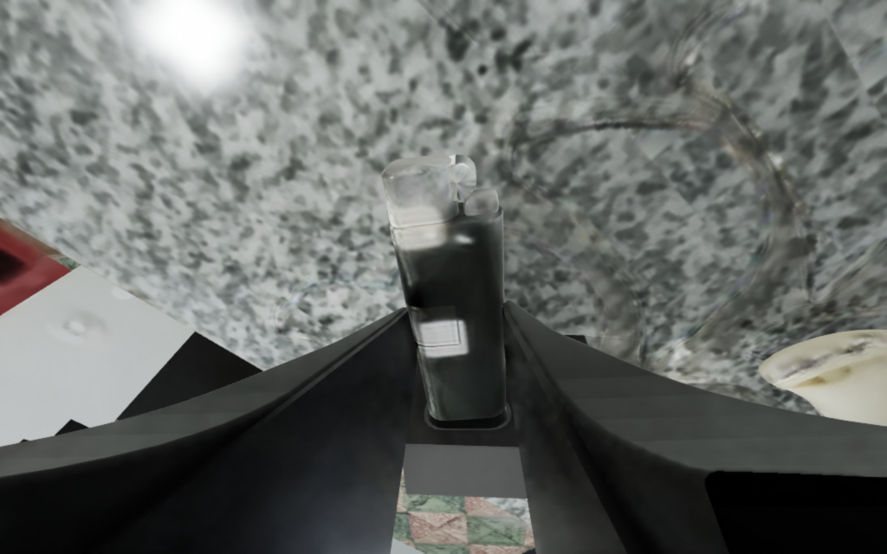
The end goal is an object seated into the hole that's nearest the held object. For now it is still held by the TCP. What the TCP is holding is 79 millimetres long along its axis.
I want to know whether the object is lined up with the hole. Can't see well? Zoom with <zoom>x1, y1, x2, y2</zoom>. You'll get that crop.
<zoom>240, 120, 620, 500</zoom>
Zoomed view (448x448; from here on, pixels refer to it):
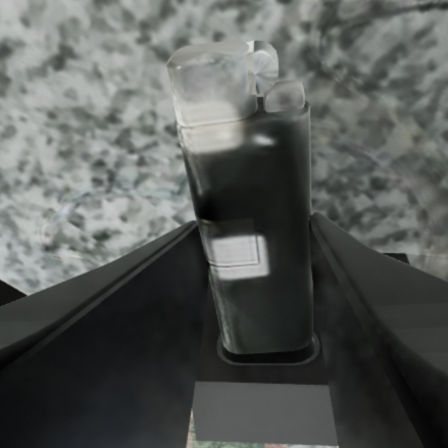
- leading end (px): [267, 335]
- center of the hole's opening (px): [268, 342]
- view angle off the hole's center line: 39.9°
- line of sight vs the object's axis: 37.4°
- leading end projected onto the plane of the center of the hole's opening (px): [267, 343]
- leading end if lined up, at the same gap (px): [268, 335]
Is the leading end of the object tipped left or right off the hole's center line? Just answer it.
right
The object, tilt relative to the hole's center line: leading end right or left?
right
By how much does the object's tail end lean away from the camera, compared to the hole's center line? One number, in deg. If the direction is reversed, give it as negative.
-3.5
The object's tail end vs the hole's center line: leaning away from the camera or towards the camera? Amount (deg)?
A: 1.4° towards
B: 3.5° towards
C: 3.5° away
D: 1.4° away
B
